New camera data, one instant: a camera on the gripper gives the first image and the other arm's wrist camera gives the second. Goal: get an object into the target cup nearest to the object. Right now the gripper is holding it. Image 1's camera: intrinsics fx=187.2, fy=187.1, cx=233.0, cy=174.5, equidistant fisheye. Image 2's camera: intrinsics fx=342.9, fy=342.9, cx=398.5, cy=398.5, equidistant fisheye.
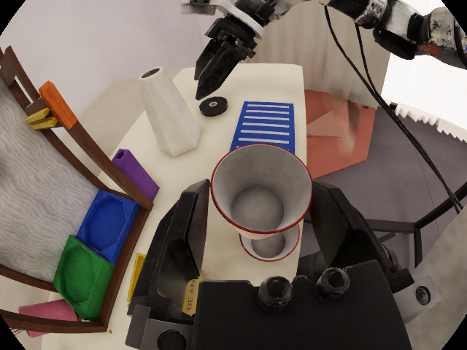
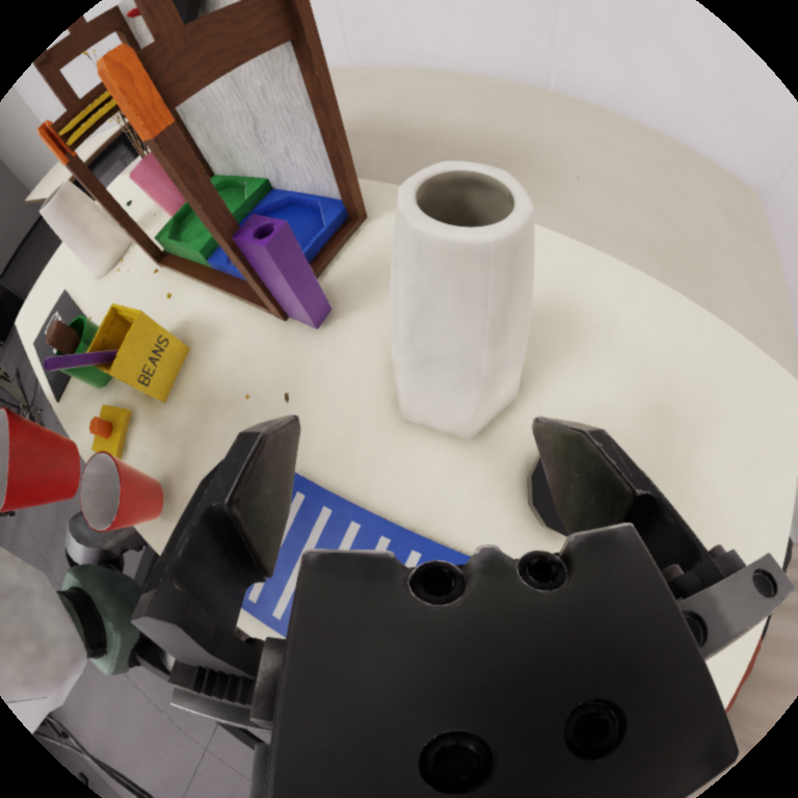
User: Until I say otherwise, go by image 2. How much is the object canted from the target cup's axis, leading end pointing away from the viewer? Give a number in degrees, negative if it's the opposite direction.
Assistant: -3
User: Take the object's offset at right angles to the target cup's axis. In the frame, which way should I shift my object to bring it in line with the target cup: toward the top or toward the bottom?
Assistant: bottom
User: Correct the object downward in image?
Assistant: Yes
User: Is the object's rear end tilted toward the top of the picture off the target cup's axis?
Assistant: no
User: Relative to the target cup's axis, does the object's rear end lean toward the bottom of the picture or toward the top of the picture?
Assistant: down
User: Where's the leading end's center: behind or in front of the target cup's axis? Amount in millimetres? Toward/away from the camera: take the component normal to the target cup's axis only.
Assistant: 6 mm in front
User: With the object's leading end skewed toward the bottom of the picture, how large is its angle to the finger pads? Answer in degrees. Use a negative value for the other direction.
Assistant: 0
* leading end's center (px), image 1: [256, 216]
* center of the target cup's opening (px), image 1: [269, 231]
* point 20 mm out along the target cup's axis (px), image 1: [270, 224]
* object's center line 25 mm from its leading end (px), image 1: [259, 202]
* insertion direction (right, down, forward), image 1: [0.14, 0.56, 0.81]
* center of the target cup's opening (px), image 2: [98, 491]
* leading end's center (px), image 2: [68, 469]
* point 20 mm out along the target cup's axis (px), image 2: [75, 486]
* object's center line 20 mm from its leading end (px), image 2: [41, 465]
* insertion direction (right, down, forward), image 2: [0.11, 0.31, 0.94]
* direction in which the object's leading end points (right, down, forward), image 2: [0.16, 0.22, 0.96]
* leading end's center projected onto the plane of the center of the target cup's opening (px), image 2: [104, 477]
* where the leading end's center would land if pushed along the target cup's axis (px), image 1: [257, 229]
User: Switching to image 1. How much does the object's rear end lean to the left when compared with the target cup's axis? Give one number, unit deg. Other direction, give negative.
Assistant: -6
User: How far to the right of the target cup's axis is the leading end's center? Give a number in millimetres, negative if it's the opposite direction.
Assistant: -11
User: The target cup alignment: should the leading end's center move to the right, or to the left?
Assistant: right
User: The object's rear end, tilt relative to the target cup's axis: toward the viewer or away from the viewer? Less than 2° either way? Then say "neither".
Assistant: neither
